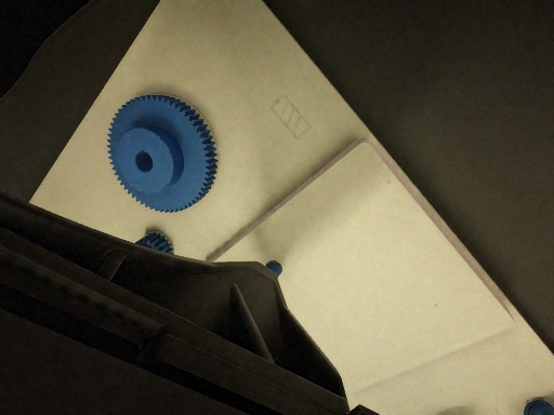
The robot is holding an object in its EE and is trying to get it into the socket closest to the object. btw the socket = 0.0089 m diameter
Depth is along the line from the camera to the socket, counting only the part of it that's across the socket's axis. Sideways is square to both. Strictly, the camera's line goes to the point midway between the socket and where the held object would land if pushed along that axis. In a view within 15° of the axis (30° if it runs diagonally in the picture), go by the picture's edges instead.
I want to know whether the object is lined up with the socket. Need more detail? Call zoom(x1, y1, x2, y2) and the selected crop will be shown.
zoom(220, 200, 330, 310)
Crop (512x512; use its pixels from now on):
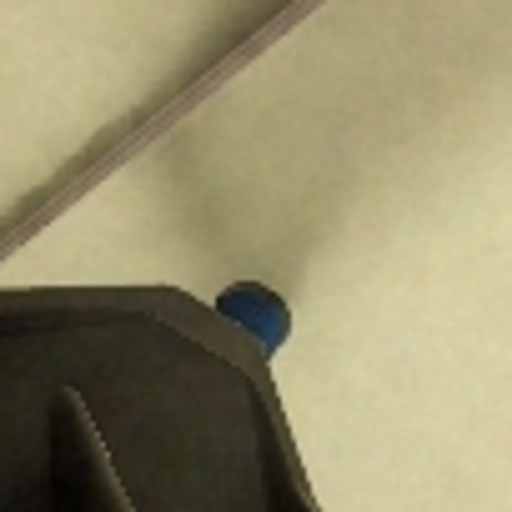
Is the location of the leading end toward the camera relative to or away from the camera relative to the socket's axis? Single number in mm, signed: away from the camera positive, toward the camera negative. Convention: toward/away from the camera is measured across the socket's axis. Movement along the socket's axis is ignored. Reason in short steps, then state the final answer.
Leading end at (248, 322), socket at (252, 318)
Gap along the axis ≈ 1.7 mm
Pushed straight in, it lands at (253, 315)
Its miss has a component of 3.1 px toward the camera
Scale that way ≈ 7.5 px/mm
Offset = 3.1 / 7.5 = 0.4 mm
So: -0.4
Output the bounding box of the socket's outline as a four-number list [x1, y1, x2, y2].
[213, 282, 290, 353]
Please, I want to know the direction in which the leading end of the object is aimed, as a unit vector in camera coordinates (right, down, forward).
[0.25, -0.26, 0.93]
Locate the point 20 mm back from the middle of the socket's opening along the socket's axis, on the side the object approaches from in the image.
(193, 416)
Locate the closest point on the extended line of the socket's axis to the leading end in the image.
(247, 325)
